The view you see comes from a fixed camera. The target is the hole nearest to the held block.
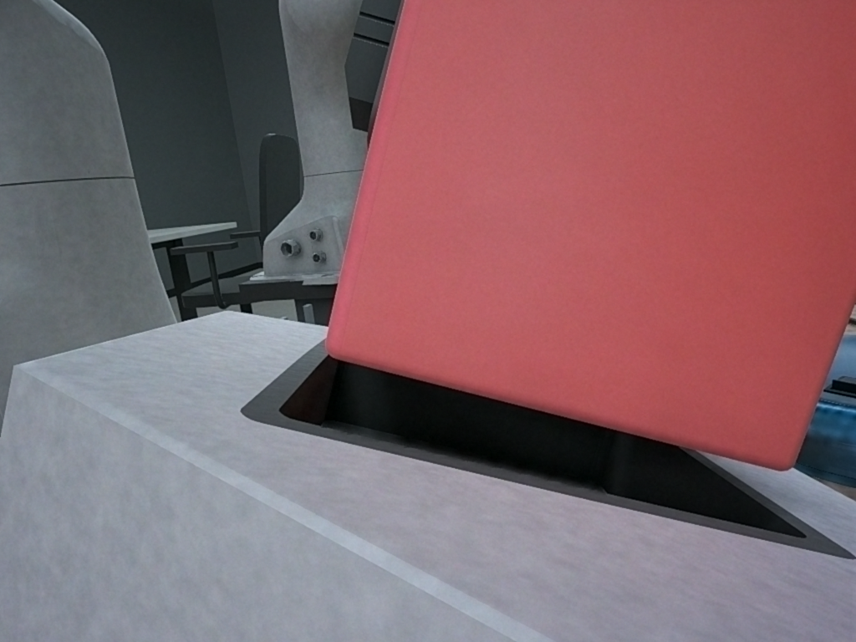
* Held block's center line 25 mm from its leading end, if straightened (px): (551, 241)
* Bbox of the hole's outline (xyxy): [272, 338, 819, 543]
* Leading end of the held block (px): (519, 362)
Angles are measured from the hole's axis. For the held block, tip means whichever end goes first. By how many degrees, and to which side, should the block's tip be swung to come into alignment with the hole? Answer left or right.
2 degrees, right
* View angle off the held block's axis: 80°
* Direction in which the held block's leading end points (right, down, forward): [-0.26, 0.95, 0.15]
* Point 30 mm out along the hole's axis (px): (544, 262)
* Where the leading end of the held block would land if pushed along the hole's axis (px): (507, 407)
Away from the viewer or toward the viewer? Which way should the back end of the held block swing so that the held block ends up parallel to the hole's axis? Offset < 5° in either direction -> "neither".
neither
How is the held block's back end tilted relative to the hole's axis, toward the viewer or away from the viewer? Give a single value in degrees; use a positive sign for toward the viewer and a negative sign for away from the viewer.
+3
